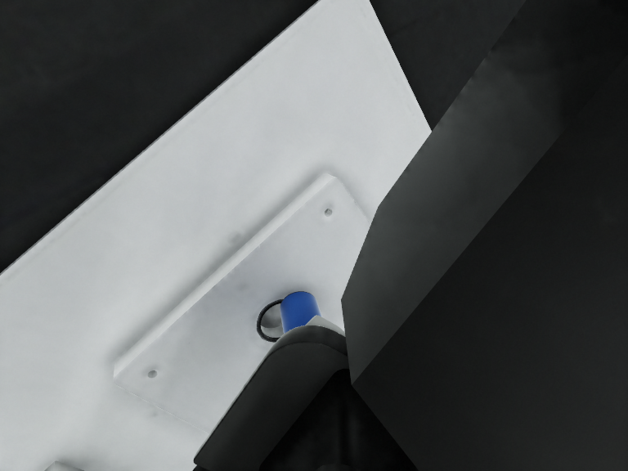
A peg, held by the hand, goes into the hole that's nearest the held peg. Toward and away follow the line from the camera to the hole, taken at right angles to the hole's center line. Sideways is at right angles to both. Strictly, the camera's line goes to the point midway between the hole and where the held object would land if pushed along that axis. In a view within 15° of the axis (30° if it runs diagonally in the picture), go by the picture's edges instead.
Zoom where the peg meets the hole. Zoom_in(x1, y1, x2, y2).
zoom_in(250, 240, 360, 350)
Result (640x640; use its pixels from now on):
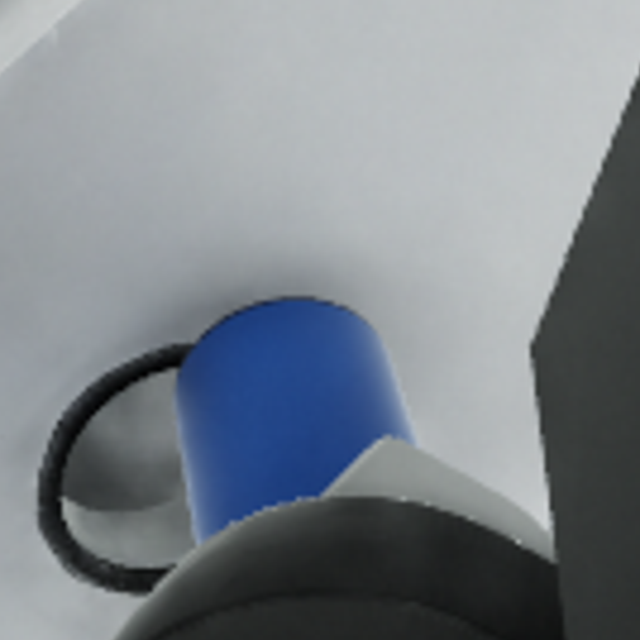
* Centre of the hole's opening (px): (176, 471)
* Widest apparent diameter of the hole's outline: 243 px
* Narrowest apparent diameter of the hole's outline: 188 px
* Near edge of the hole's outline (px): (122, 390)
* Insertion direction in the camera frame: [-0.40, -0.34, 0.85]
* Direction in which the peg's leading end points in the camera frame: [-0.19, -0.44, 0.88]
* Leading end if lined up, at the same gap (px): (187, 490)
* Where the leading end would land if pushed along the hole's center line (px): (270, 367)
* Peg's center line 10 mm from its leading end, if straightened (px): (337, 461)
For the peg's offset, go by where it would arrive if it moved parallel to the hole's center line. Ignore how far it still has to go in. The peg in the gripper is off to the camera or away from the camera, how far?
To the camera, 2.9 mm.
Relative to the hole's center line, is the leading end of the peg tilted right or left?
Right
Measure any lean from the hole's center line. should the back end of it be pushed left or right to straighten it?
right
